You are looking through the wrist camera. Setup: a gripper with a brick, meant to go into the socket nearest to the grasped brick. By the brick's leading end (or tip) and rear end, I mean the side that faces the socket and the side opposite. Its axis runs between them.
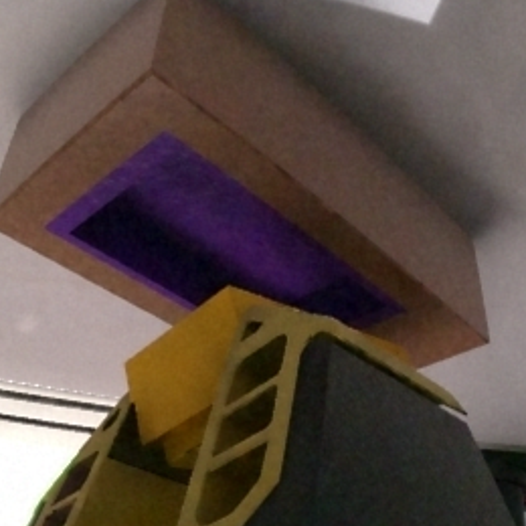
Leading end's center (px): [277, 354]
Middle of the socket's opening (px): [236, 270]
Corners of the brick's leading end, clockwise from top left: [123, 362], [228, 284], [404, 347], [310, 401]
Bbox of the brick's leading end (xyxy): [123, 284, 404, 401]
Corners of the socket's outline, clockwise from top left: [68, 233], [176, 151], [387, 305], [277, 352]
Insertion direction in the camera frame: [0.05, -0.85, 0.53]
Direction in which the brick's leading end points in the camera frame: [-0.22, -0.85, 0.48]
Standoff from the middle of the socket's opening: 15 mm
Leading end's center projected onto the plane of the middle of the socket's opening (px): [279, 298]
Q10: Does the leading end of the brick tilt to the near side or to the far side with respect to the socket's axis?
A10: Near side
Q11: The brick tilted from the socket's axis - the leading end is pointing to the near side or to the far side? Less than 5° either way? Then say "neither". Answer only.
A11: neither
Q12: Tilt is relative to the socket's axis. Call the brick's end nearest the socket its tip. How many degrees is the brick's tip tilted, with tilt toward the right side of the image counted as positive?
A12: -16°
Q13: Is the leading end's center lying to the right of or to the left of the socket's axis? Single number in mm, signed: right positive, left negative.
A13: 10
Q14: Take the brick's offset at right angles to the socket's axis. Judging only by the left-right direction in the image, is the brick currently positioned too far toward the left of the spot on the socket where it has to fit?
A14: No
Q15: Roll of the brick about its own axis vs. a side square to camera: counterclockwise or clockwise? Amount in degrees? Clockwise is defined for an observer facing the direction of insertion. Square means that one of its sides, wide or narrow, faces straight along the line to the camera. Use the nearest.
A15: Counterclockwise, 35°
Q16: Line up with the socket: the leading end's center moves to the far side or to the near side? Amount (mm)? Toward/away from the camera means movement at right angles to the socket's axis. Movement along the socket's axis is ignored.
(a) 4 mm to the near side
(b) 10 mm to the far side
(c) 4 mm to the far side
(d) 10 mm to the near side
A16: d
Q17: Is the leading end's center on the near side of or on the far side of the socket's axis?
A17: Far side
